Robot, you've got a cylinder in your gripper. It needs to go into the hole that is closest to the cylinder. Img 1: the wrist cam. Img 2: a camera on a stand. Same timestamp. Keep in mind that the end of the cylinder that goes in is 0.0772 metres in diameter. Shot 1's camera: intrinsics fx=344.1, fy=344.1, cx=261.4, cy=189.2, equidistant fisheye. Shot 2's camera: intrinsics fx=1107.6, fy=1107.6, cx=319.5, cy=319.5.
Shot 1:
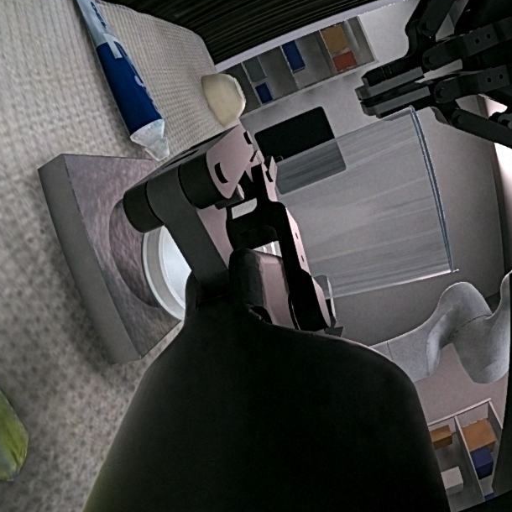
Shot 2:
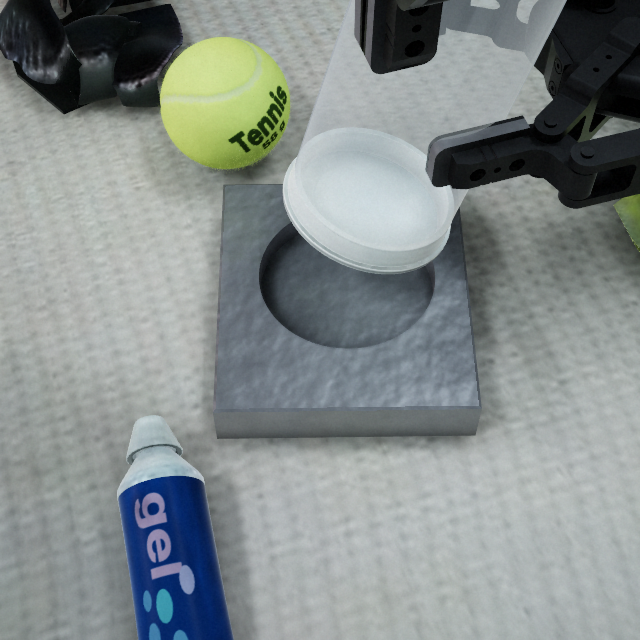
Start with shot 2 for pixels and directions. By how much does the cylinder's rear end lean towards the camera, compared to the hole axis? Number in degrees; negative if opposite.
-5
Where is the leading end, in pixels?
(366, 207)
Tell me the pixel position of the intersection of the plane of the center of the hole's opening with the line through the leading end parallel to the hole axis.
(364, 248)
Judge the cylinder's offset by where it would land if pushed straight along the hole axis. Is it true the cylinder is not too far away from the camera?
No
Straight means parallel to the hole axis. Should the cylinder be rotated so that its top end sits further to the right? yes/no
no
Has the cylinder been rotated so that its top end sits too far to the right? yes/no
yes
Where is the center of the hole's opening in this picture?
(347, 274)
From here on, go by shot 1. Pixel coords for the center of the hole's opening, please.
(148, 250)
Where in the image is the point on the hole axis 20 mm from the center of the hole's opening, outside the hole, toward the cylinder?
(171, 242)
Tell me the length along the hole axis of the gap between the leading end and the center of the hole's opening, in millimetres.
29.8 mm
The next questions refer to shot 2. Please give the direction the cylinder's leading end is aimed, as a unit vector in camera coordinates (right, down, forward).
[-0.26, 0.60, 0.76]
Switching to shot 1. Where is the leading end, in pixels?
(187, 261)
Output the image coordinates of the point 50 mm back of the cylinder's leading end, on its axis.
(252, 246)
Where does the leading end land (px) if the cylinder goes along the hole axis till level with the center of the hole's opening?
(150, 274)
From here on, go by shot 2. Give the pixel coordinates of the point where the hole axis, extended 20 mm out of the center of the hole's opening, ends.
(347, 247)
